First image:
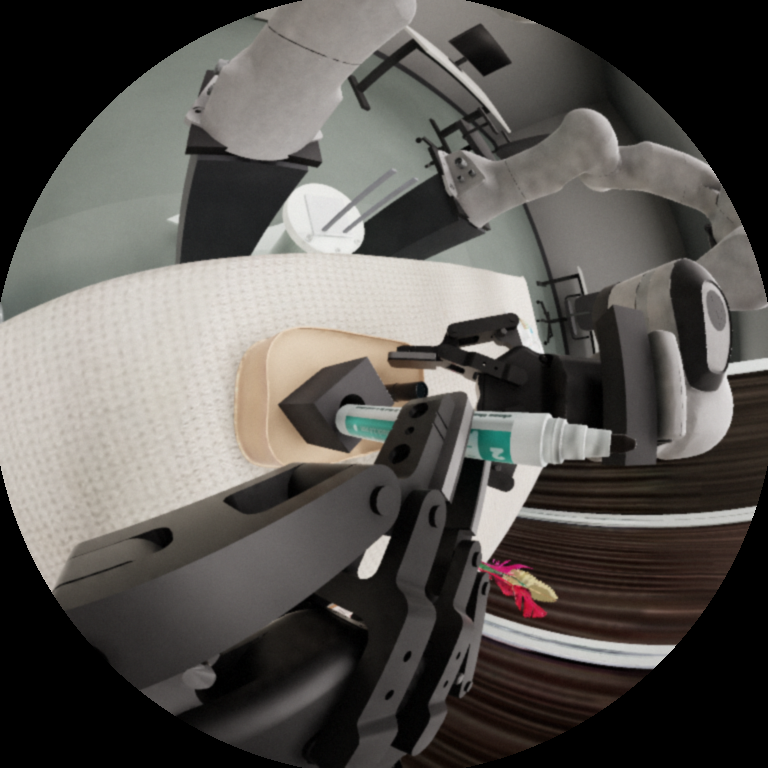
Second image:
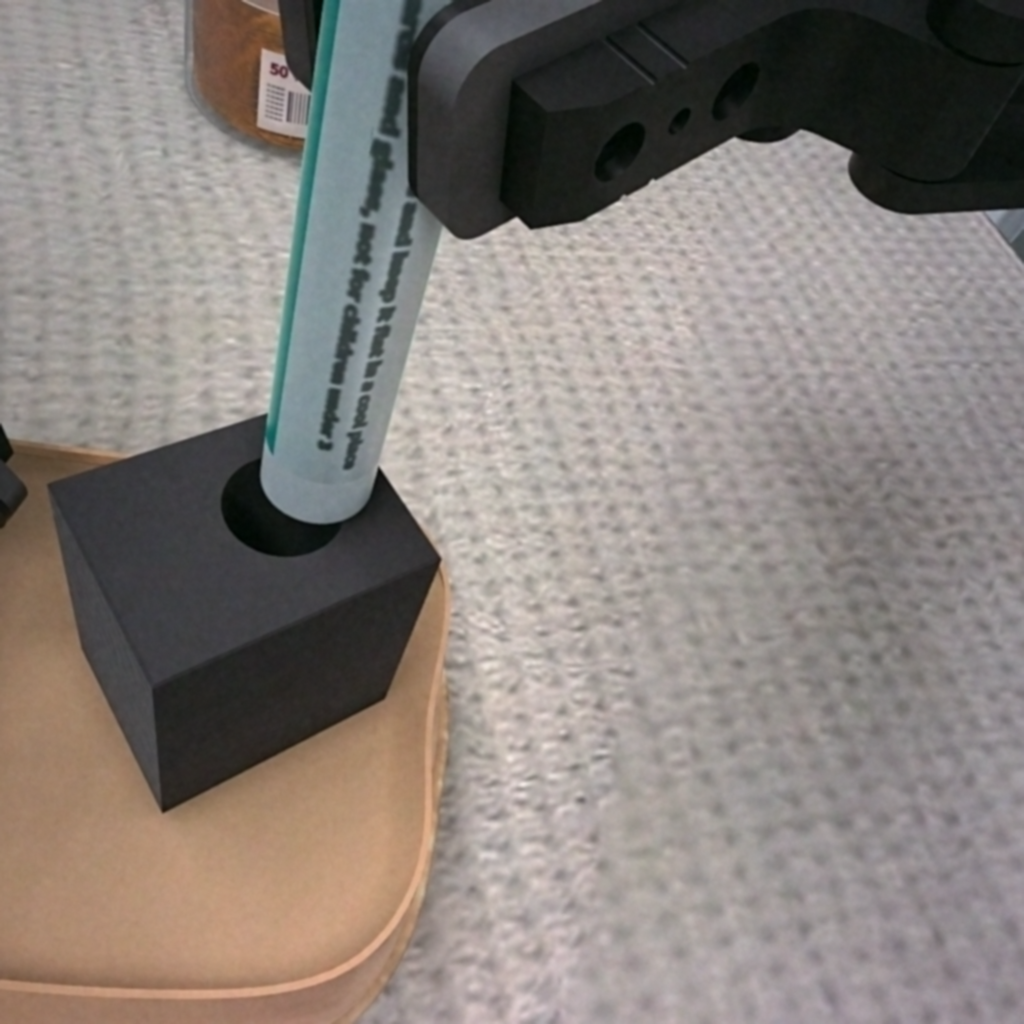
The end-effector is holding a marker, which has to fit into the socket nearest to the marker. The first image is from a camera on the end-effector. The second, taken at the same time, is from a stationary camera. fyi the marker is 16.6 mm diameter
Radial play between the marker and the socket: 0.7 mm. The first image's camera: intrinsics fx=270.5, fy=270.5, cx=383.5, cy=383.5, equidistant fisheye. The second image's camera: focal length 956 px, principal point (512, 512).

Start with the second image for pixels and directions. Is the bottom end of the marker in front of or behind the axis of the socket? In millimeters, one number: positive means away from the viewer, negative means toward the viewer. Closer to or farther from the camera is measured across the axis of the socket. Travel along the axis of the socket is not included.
4.7

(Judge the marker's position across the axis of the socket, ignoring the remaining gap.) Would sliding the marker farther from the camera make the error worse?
Yes

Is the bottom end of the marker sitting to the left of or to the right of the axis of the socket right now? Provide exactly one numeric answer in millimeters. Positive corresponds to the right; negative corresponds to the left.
4.1

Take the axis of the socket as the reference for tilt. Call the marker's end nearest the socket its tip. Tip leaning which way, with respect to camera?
Toward the camera.

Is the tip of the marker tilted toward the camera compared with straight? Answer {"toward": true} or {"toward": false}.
{"toward": true}

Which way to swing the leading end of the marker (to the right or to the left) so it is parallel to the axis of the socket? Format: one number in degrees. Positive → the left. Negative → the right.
-1

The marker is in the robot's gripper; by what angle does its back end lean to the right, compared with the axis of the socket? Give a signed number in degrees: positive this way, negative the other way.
1
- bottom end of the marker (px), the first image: (348, 419)
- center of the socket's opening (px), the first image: (353, 410)
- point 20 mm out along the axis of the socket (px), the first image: (376, 410)
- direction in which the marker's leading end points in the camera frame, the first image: [-0.66, 0.03, 0.75]
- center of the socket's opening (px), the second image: (284, 504)
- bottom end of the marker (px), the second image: (316, 480)
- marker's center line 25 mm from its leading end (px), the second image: (340, 364)
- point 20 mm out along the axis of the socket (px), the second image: (295, 420)
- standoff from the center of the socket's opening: 0.8 mm
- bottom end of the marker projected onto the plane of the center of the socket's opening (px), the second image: (316, 483)
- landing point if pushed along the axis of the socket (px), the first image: (347, 419)

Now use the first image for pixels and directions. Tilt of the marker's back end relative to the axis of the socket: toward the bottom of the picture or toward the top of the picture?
down
